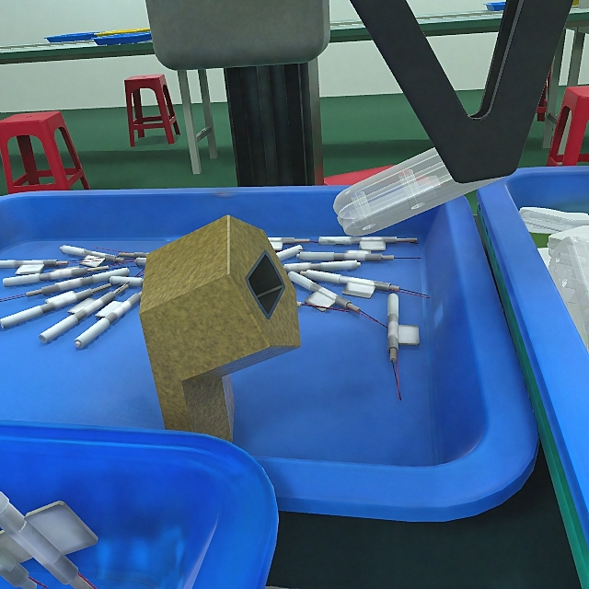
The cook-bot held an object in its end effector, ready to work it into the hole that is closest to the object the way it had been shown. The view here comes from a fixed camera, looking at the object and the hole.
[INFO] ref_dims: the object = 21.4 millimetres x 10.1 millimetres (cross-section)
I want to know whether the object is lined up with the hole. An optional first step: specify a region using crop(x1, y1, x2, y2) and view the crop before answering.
crop(140, 60, 490, 410)
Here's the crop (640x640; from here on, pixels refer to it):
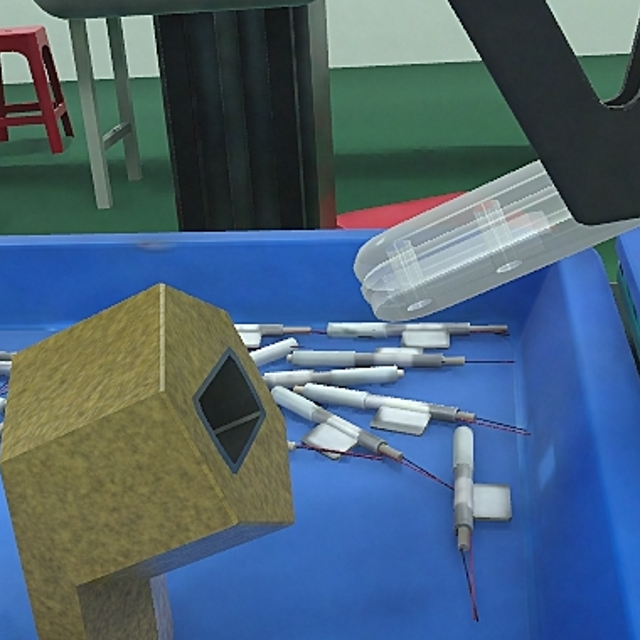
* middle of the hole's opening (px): [232, 407]
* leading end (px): [365, 294]
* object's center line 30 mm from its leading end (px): [548, 213]
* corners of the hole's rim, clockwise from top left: [230, 352], [262, 411], [233, 467], [196, 401]
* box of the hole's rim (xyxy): [196, 352, 262, 467]
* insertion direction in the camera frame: [-0.87, 0.36, 0.33]
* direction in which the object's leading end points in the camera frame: [-0.88, 0.35, 0.33]
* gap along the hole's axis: 28.0 mm
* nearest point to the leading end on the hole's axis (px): [384, 341]
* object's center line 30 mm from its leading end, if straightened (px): [547, 212]
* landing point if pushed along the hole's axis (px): [213, 362]

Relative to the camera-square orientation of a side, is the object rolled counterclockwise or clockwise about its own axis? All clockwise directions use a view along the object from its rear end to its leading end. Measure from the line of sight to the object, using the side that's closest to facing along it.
clockwise

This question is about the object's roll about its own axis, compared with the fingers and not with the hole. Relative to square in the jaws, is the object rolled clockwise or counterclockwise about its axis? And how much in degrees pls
clockwise, 22.6 degrees

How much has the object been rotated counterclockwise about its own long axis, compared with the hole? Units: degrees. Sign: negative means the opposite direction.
-27.0
